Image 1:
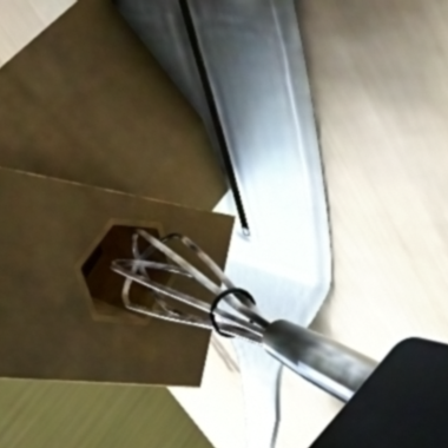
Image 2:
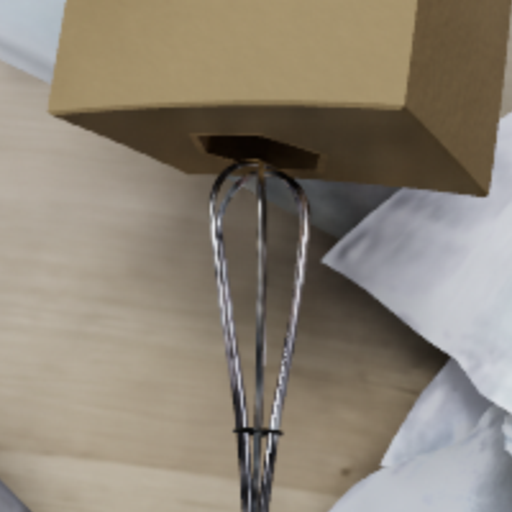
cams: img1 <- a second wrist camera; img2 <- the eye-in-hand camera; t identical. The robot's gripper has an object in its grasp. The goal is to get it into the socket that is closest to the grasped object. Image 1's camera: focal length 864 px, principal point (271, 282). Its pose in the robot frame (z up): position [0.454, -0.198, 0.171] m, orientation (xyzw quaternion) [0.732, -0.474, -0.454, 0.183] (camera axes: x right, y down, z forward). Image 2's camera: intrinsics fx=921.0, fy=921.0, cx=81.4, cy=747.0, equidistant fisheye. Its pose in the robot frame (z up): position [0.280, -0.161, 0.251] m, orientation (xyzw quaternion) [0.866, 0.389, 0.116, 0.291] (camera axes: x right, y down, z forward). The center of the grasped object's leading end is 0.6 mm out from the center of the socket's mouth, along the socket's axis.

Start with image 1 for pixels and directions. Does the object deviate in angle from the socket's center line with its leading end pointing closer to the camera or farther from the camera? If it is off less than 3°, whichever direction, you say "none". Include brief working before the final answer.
If it were straight, the object would be seen about 32° from end-on
It's seen about 22° from end-on
Its tail end leans 32 - 22 = 10° closer to the camera, so its leading end points farther from the camera
So: farther
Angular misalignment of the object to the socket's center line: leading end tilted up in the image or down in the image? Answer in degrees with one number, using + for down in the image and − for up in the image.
-4
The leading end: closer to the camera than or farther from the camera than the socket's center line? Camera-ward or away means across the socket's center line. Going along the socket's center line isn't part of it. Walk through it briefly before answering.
Image 1: leading end at (136, 262), socket at (128, 272)
Image 2: leading end at (260, 159), socket at (259, 152)
Let g be the gap along the axis, d the offset away from image 1's camera, and s the offset downward in image 1
s ≈ -2.7 mm
In image 1 it looks 0.9 mm out along the axis: 0.52 g + 0.85 d + 0.01 s = 0.9
In image 2 it looks 1.3 mm out along the axis: 0.97 g + 0.09 d - 0.23 s = 1.3
Solving: g = 0.6 mm, d = 0.7 mm
So: farther
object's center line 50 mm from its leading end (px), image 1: (237, 316)
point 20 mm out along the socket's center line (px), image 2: (242, 262)
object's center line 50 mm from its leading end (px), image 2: (256, 440)
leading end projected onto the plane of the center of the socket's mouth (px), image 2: (260, 156)
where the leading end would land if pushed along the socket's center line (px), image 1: (135, 261)
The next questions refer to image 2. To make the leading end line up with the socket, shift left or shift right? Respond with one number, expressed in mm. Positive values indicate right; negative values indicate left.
-0.3
